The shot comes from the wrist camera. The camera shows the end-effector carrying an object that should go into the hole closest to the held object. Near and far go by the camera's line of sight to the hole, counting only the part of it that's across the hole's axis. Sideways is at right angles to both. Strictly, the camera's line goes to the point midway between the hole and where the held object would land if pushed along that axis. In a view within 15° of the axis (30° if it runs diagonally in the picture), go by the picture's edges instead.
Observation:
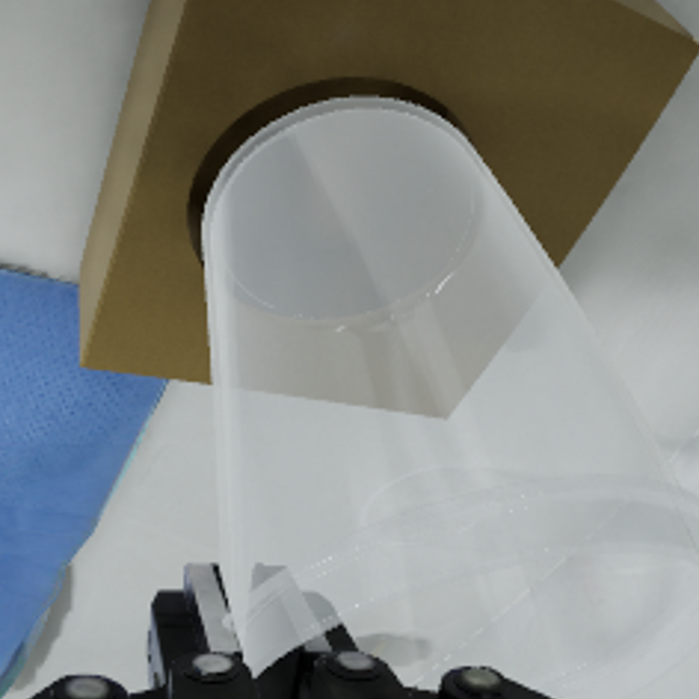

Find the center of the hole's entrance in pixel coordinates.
[339, 210]
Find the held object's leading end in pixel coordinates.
[347, 221]
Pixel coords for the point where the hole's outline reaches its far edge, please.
[374, 310]
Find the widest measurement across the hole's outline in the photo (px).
301 px
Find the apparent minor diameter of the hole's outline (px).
236 px
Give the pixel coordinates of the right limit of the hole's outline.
[481, 164]
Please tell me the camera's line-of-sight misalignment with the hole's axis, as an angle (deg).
40 degrees
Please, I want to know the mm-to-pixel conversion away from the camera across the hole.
2.8
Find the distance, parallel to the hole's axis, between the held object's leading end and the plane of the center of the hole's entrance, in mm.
6.6 mm
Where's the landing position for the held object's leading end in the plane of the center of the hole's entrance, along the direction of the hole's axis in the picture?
[342, 207]
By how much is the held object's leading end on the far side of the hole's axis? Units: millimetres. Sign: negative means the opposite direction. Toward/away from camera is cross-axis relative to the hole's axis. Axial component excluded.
-1.0
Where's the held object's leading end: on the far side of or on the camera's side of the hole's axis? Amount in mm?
Camera's side, 1.0 mm
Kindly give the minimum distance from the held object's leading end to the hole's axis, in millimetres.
1.5 mm
